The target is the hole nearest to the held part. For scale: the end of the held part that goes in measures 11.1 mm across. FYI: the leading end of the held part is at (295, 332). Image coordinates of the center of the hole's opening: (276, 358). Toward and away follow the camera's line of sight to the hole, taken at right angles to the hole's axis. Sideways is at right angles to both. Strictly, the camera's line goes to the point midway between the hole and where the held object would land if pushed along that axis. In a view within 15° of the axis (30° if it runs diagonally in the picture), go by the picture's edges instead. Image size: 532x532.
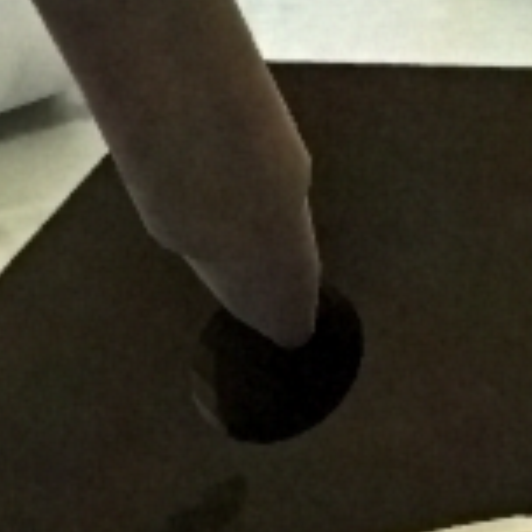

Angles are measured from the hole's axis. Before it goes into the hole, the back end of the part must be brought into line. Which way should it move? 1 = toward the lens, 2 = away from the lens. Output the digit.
1
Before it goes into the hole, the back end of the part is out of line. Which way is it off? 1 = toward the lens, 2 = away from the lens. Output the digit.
2
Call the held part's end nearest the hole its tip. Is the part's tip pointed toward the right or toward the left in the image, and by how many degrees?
Toward the left, 10°
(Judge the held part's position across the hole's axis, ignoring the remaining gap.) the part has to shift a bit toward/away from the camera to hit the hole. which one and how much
away, 3.6 mm
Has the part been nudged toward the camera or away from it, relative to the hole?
Toward it
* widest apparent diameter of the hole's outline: 186 px
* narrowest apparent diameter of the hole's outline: 151 px
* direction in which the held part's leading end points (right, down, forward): [0.28, 0.57, 0.77]
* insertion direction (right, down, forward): [0.38, 0.44, 0.81]
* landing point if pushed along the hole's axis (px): (327, 370)
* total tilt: 10 degrees
